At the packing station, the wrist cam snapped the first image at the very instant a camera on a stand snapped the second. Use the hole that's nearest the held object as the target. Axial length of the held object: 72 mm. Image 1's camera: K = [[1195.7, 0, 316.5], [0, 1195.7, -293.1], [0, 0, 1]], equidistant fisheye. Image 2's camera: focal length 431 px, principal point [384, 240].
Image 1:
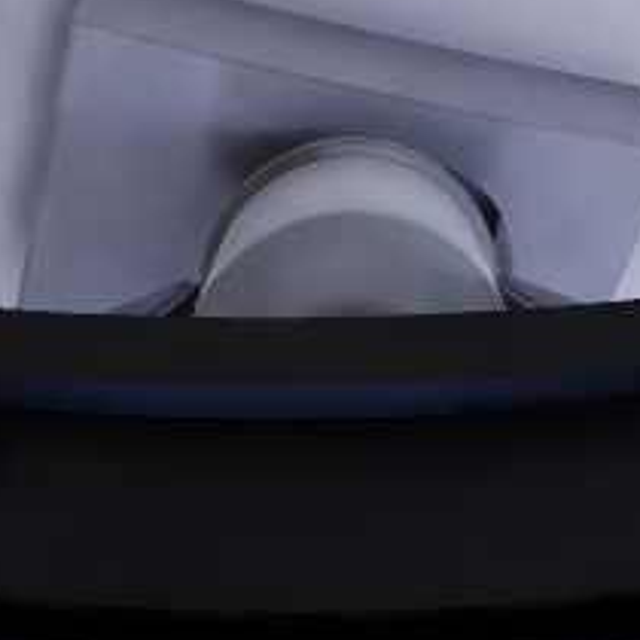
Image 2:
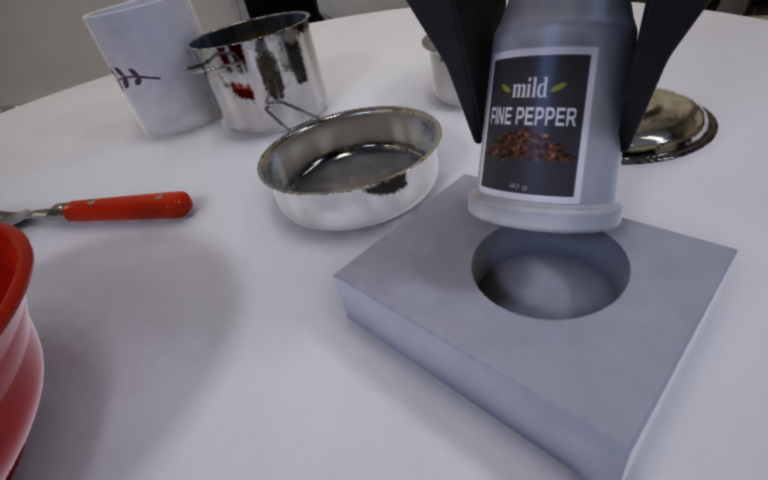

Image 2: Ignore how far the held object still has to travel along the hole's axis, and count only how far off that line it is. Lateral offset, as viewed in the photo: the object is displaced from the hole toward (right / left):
Left
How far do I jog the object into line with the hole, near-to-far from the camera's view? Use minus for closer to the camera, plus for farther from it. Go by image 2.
-8 mm
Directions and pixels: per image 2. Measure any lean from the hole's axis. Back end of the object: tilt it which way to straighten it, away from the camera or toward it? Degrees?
Toward the camera, 24°
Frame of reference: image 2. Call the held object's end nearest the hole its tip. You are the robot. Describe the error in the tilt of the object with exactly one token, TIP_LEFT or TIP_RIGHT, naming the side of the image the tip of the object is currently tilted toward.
TIP_LEFT
